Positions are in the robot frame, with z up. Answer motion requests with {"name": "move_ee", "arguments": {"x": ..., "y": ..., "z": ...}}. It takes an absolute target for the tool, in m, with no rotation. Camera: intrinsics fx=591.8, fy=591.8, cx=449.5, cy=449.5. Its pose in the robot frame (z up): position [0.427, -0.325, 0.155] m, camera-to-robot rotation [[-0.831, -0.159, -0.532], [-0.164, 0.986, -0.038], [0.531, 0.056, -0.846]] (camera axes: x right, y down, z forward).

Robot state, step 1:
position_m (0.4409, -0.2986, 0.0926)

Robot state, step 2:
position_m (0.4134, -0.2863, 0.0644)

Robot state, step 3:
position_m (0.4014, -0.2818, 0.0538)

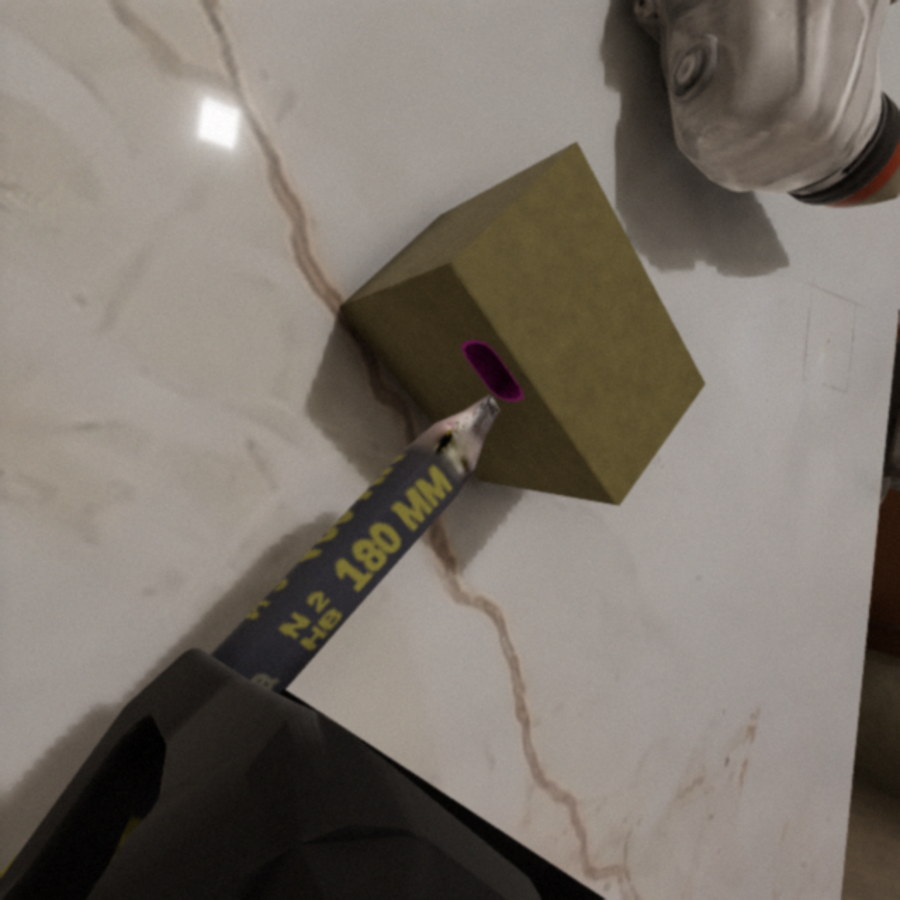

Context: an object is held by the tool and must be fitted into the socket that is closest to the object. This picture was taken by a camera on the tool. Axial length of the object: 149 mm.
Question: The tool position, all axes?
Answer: (0.4014, -0.2818, 0.0538)

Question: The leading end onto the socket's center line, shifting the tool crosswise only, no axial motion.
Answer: {"name": "move_ee", "arguments": {"x": 0.4006, "y": -0.2813, "z": 0.0409}}

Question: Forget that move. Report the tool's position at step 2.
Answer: (0.4134, -0.2863, 0.0644)

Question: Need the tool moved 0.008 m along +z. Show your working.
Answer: Now at (0.4014, -0.2818, 0.0538)
Move by (0.0000, 0.0000, 0.0080)
x: 0.4014 + 0.0000 = 0.4014
y: -0.2818 + 0.0000 = -0.2818
z: 0.0538 + 0.0080 = 0.0618
Final answer: {"name": "move_ee", "arguments": {"x": 0.4014, "y": -0.2818, "z": 0.0618}}
